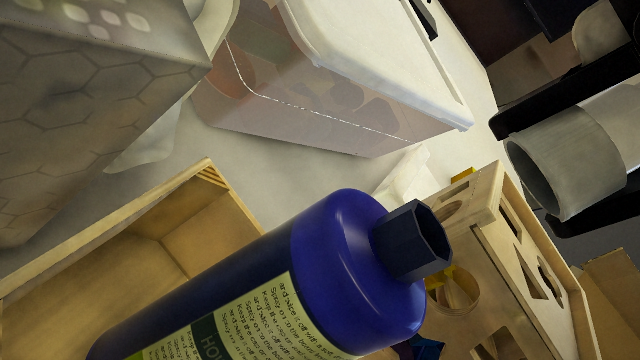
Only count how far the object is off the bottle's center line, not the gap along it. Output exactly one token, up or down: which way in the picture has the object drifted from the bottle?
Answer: up
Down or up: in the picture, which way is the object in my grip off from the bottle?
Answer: up
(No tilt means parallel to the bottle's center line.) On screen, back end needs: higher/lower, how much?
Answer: Lower, 3°
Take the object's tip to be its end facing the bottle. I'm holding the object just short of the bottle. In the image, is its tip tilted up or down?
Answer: Down
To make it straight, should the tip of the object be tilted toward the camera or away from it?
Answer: The tip should be tilted 19° away from the camera.
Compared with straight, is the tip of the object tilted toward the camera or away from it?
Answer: The tip is tilted 19° toward the camera.
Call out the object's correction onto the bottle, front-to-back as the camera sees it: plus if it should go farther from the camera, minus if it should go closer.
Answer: -1.9 mm
